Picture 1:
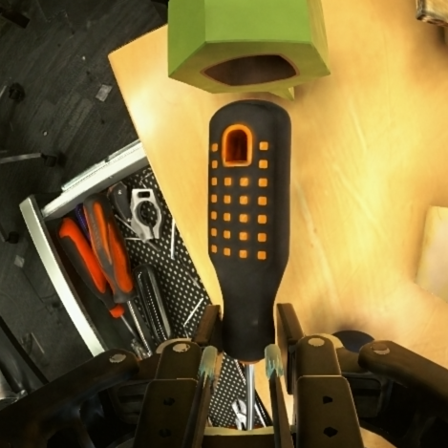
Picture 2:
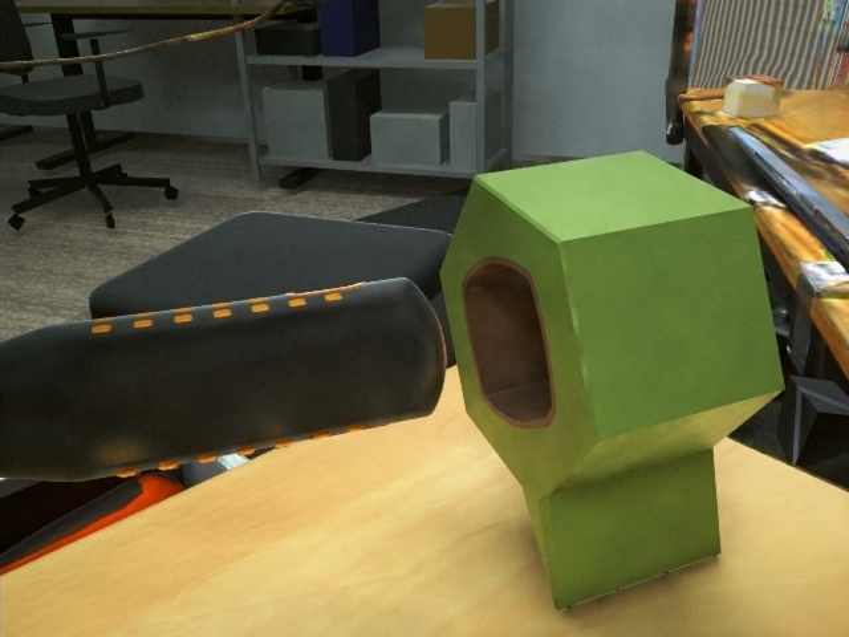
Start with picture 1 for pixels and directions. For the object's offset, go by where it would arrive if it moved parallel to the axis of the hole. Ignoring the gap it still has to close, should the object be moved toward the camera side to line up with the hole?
No
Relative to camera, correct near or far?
Far
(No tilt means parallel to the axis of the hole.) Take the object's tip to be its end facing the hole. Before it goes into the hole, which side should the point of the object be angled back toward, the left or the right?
It should be angled back toward the left.
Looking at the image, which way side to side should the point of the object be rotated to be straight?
Left
